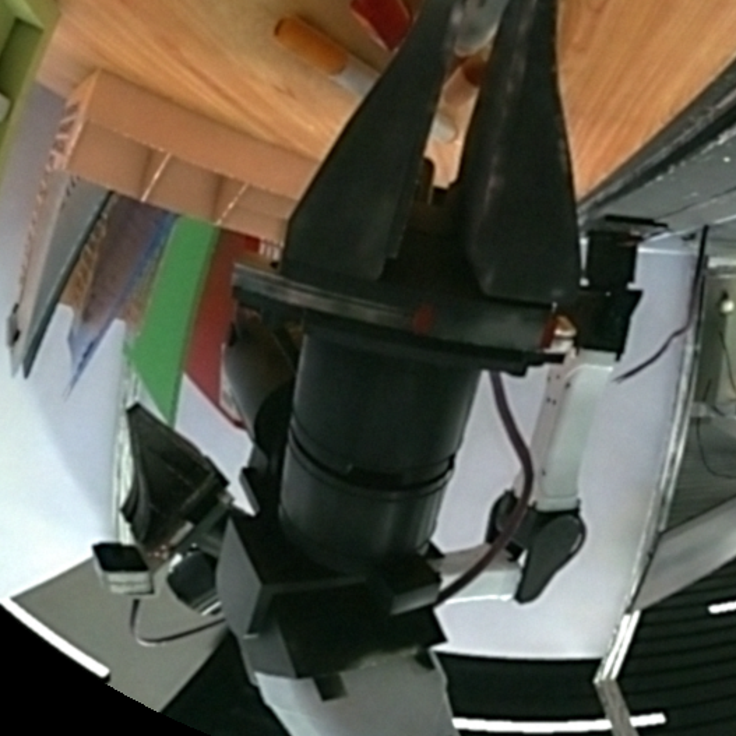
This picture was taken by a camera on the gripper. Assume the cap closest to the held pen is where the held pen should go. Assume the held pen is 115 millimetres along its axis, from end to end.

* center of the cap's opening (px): (477, 71)
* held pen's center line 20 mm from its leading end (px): (468, 35)
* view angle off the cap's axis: 26 degrees
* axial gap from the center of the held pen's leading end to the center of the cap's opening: 8.3 mm
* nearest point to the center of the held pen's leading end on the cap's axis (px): (484, 64)
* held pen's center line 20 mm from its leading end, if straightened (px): (476, 33)
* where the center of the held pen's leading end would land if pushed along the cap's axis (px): (452, 62)
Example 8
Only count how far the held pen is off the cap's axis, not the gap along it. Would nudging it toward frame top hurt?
Yes
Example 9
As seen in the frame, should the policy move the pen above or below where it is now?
Below
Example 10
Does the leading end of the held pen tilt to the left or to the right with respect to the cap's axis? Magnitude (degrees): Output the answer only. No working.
7 degrees right
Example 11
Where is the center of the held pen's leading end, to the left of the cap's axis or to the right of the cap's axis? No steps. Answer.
left
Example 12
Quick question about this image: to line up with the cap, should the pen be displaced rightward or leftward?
It should be displaced rightward.
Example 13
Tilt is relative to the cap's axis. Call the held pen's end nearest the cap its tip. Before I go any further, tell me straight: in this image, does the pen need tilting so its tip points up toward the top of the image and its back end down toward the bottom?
No
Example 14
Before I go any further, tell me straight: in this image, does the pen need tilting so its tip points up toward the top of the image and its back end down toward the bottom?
No
